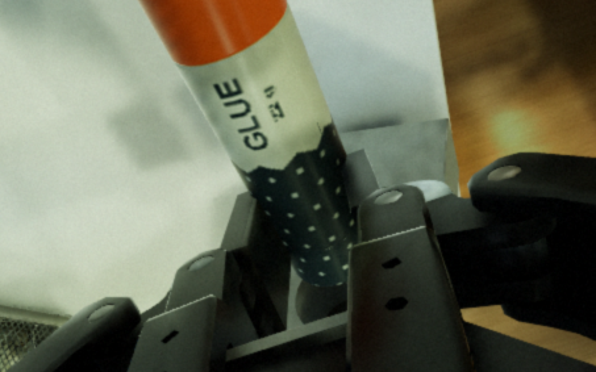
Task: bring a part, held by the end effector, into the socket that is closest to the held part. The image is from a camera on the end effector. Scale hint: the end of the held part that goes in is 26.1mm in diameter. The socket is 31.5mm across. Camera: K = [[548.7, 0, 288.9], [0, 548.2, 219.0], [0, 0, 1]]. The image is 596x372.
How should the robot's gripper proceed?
Shift the part 4.2 mm to the left and 4.6 mm away from the viewer. Then slide it straight in.
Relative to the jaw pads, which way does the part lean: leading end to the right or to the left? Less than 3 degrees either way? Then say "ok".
ok
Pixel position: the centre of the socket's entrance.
(340, 292)
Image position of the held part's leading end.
(334, 250)
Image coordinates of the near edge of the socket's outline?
(358, 330)
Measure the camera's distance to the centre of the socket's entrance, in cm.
18.1 cm
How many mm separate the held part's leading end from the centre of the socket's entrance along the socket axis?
24.5 mm
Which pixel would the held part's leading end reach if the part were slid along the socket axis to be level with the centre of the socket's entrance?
(357, 297)
